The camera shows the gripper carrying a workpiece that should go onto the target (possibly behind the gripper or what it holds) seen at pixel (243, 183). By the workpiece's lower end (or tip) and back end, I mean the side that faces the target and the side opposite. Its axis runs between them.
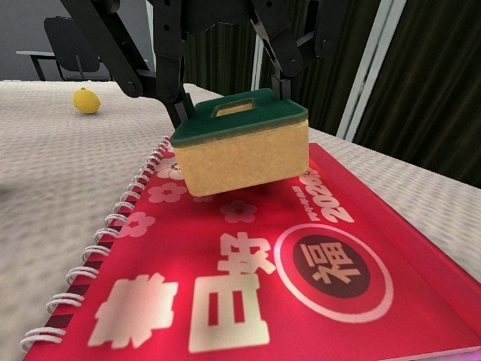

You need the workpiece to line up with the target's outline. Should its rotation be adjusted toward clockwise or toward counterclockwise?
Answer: It should be adjusted toward counterclockwise.
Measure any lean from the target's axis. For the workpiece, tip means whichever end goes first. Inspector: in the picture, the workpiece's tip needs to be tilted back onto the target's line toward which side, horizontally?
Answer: Left
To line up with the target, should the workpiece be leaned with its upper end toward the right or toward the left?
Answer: Its upper end should be leaned toward the right.
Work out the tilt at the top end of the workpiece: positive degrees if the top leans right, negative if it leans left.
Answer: -14.4°
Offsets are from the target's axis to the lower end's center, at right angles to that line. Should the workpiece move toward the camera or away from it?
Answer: toward
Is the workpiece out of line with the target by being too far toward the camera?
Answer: No
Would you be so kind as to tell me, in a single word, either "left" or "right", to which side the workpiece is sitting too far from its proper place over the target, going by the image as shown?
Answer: left
